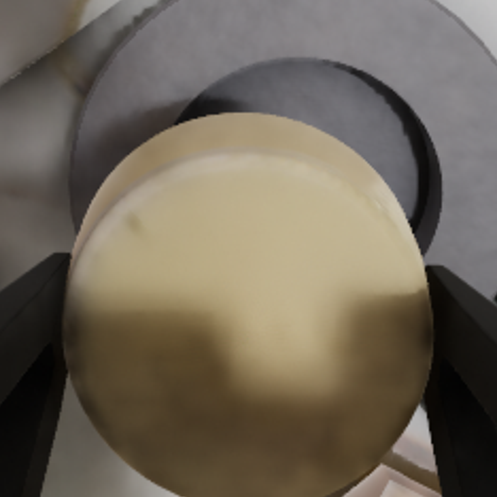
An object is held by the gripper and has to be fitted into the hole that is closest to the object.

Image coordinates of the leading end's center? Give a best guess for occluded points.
(245,282)
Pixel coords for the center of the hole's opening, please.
(297,197)
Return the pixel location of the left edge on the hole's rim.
(155,208)
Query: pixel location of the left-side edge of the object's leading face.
(74,294)
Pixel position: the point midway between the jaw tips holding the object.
(246,287)
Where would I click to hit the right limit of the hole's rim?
(443,186)
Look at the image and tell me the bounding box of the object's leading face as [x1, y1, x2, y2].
[74, 112, 419, 447]
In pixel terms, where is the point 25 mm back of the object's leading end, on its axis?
(244,331)
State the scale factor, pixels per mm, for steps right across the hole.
4.2
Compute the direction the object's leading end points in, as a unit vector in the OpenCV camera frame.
[0.04, -0.05, 1.00]
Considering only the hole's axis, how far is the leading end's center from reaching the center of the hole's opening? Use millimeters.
34 mm
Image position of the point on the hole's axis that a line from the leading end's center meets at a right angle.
(309,261)
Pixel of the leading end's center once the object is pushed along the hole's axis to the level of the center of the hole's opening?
(246,213)
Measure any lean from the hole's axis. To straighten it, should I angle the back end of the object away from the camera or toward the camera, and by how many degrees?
Away from the camera, 10.3 degrees
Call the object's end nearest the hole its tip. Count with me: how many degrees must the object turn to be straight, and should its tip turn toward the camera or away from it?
10.3 degrees, toward the camera.
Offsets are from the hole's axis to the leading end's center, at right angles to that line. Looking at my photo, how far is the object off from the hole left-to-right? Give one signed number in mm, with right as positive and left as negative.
-12 mm
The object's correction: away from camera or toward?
Toward the camera.
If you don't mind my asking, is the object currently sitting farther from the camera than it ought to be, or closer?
farther
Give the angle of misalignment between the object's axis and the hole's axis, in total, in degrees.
10.4°
